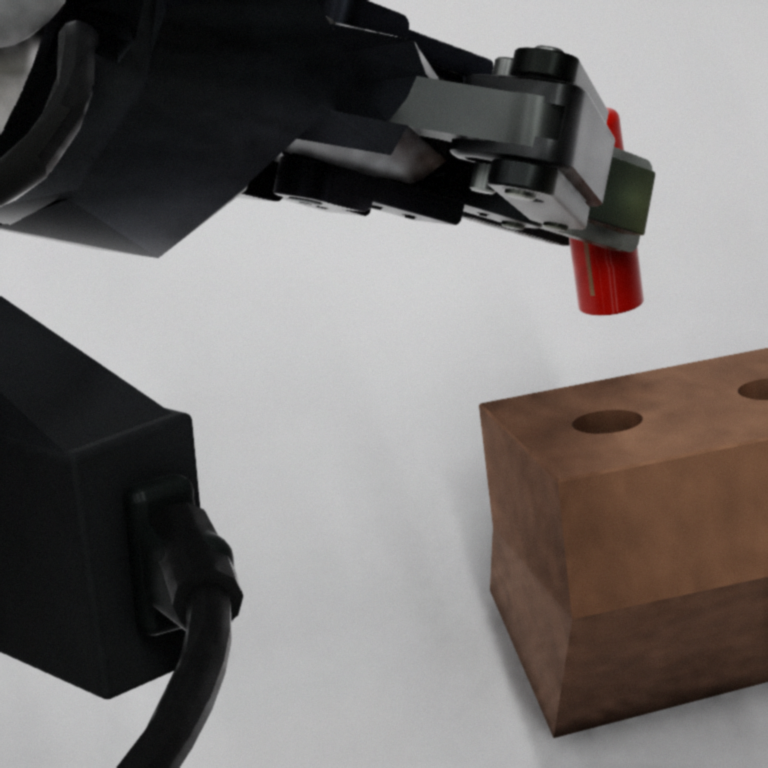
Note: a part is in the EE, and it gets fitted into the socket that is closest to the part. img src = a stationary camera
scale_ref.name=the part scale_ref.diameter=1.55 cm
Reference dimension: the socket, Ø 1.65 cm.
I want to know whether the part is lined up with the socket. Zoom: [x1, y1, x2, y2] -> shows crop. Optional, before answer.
[458, 200, 768, 510]
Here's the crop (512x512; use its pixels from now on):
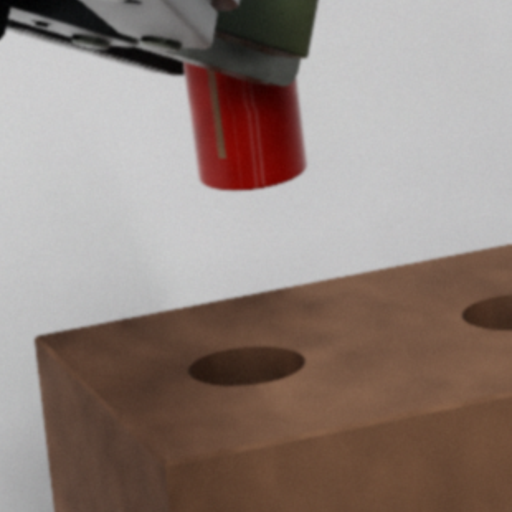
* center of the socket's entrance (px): (246,366)
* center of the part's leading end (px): (253,173)
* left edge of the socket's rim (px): (187,371)
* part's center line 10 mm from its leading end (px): (244,106)
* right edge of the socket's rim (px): (305,360)
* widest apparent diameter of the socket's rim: 117 px
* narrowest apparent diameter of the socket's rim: 38 px
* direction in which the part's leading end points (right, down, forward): [0.17, 0.93, 0.33]

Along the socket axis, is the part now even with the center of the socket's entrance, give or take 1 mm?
no
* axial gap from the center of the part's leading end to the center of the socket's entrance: 25.2 mm
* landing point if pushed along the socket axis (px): (268,341)
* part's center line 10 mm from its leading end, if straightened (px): (246,105)
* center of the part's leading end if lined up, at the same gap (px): (229,194)

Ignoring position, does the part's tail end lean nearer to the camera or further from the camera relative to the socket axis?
nearer

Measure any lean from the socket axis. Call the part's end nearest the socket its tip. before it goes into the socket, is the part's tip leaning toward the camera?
no

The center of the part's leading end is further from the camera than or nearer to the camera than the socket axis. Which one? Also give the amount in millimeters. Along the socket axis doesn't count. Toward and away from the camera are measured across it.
10.1 mm further

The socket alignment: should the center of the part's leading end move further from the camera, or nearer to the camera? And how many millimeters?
10.1 mm nearer

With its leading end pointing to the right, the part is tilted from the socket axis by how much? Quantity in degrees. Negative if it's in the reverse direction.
2
